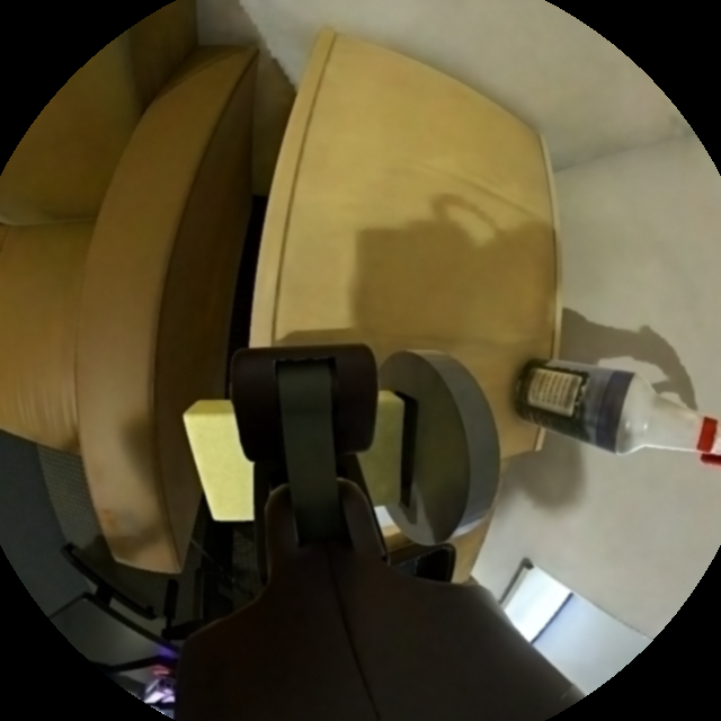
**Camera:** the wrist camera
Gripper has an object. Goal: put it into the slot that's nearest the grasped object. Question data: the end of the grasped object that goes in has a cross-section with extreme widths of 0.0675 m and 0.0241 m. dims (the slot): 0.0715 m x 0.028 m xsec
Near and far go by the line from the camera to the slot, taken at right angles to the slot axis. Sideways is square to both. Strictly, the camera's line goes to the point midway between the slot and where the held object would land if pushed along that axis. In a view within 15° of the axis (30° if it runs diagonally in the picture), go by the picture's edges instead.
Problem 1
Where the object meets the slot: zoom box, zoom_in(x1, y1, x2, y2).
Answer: zoom_in(110, 250, 470, 610)
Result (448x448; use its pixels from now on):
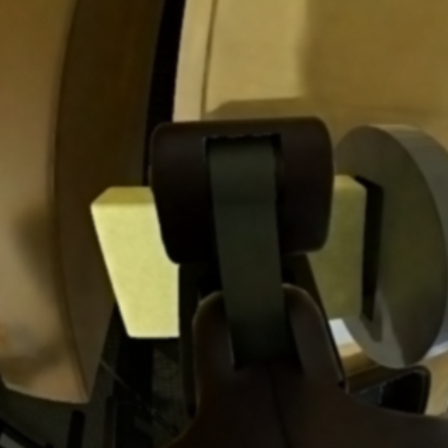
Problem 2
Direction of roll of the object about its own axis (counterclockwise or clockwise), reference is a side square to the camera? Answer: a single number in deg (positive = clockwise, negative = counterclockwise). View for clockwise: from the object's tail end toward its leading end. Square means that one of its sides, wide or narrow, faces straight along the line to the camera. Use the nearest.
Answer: 29
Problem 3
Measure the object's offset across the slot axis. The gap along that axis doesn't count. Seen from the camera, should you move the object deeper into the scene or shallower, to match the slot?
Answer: Deeper
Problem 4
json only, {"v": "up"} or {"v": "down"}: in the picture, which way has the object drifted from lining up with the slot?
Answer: {"v": "up"}
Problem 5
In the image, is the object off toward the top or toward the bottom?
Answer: Top
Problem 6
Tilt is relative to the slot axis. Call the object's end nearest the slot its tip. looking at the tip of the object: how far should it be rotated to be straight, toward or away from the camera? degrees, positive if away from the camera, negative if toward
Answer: +6°
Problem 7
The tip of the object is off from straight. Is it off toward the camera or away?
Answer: toward
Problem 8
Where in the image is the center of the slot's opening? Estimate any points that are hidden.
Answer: (364, 250)
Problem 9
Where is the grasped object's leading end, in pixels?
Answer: (357, 247)
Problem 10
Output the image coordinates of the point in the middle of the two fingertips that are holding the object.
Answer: (236, 243)
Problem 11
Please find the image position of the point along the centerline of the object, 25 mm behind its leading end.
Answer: (305, 254)
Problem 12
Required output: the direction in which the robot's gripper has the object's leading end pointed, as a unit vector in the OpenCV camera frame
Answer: [0.97, -0.05, 0.25]
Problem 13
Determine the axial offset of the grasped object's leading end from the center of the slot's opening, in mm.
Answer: 4.8
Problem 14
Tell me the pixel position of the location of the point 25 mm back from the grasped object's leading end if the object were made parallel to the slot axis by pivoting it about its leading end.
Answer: (307, 255)
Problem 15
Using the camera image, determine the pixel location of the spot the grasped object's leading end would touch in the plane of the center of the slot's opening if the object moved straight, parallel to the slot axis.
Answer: (365, 245)
